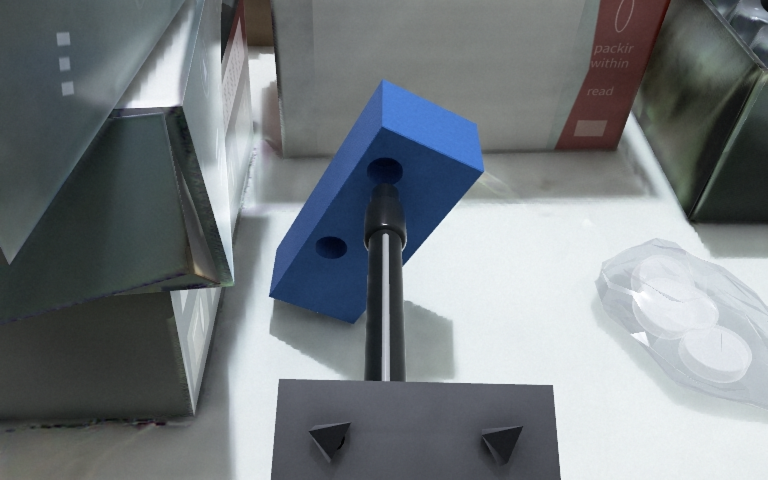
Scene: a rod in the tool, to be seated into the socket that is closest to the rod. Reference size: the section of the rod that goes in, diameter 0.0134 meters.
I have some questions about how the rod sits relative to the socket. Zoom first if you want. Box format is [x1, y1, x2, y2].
[300, 140, 440, 280]
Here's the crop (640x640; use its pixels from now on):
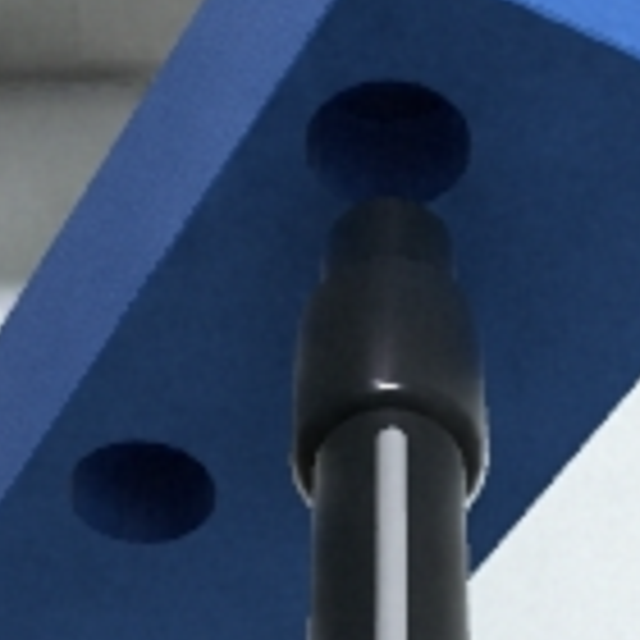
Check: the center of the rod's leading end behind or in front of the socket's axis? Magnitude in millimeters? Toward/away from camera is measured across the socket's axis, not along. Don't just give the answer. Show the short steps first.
Leading end at (389, 249), socket at (387, 146)
Gap along the axis ≈ 8.5 mm
Pushed straight in, it lands at (389, 194)
Its miss has a component of 47.8 px away from the viewer
Scale that way ≈ 7.43 px/mm
Offset = 47.8 / 7.43 = 6.4 mm
Answer: 6.4 mm behind
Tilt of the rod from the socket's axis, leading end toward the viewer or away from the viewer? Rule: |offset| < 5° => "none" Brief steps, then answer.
Leading end at (389, 249)
50 mm back along its center line: (389, 535)
If it were straight, that would be at (389, 620)
The difference has a component of 75.8 px toward the viewer
At about 7.49 px/mm, that's 75.8 / 7.49 = 10.1 mm
Its tail end leans asin(10.1 / 50) = 12° that way, so its leading end points away from the viewer
Answer: Away
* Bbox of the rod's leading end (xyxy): [322, 190, 456, 306]
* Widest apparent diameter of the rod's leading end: 133 px
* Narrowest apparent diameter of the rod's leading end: 115 px
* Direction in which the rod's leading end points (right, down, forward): [0.00, -0.56, 0.83]
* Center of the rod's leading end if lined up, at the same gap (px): (387, 201)
